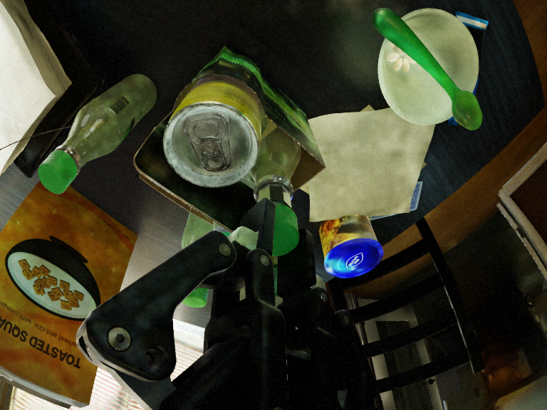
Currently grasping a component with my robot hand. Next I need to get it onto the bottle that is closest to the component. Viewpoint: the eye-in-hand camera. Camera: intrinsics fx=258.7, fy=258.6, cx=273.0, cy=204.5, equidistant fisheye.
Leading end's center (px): x=274, y=220
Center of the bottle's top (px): x=274, y=212
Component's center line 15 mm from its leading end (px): x=275, y=236
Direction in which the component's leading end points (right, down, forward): [-0.04, -0.56, 0.83]
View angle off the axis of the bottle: 44°
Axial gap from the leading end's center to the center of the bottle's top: 2.8 mm
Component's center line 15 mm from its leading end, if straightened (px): x=276, y=239

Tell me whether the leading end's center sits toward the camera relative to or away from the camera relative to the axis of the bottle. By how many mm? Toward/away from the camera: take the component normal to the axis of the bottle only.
Away, 3.7 mm

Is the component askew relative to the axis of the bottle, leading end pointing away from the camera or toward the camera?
Away

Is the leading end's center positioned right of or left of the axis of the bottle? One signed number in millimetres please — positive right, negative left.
-0.2
